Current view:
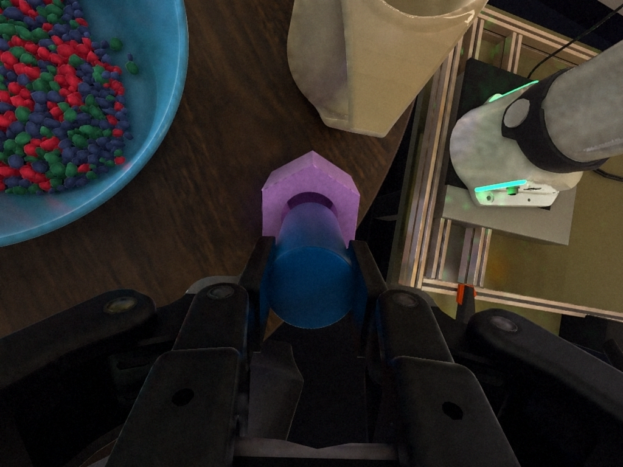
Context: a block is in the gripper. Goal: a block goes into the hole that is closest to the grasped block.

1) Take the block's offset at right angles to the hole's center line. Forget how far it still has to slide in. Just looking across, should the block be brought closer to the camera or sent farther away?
closer

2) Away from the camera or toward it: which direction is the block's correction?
Toward the camera.

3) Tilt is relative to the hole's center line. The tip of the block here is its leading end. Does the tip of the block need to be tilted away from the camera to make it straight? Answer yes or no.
no

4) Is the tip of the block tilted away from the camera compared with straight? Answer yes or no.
yes

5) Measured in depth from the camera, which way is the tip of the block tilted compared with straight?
Away from the camera
